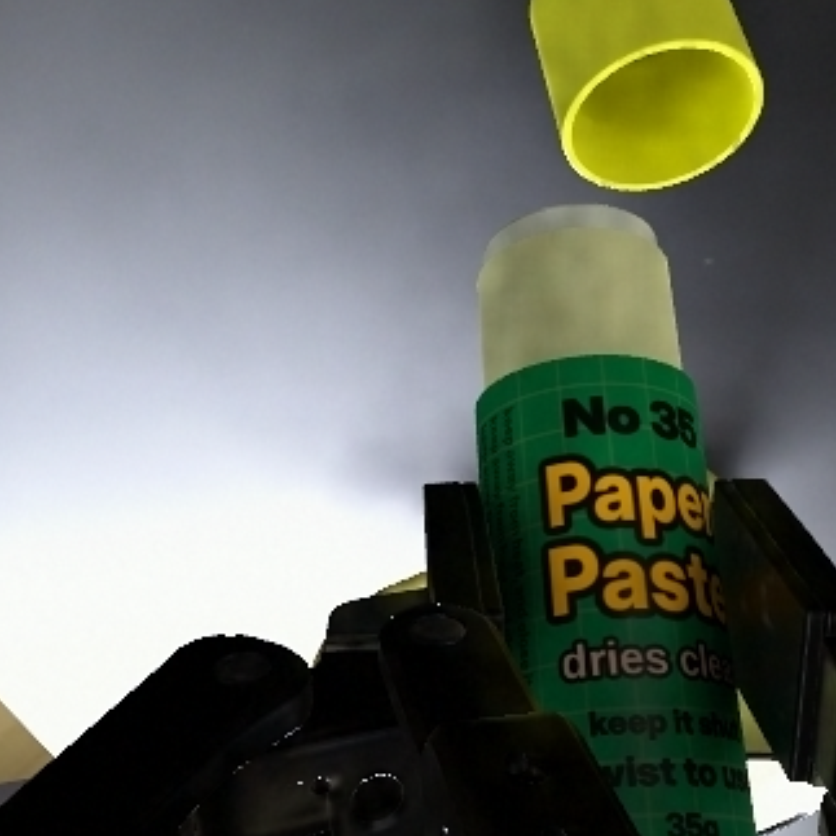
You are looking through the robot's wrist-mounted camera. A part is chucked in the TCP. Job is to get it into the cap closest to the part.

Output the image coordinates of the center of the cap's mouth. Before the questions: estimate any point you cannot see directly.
(662, 120)
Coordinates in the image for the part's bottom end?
(569, 249)
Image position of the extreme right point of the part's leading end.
(655, 232)
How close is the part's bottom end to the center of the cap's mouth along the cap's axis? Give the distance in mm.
18.7 mm
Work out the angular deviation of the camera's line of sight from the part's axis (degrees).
59°
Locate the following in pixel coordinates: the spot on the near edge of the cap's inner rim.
(647, 54)
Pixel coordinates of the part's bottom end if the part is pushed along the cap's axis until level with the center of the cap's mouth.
(544, 154)
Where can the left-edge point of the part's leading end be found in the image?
(485, 264)
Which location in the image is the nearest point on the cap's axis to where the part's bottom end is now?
(693, 213)
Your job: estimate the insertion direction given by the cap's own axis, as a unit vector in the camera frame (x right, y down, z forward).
[-0.12, -0.83, 0.54]
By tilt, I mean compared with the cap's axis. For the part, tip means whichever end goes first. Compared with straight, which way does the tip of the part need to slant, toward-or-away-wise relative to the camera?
Away from the camera
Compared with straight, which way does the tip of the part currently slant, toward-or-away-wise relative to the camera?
Toward the camera
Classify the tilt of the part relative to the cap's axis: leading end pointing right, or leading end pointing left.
Right
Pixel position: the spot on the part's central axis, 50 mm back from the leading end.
(601, 583)
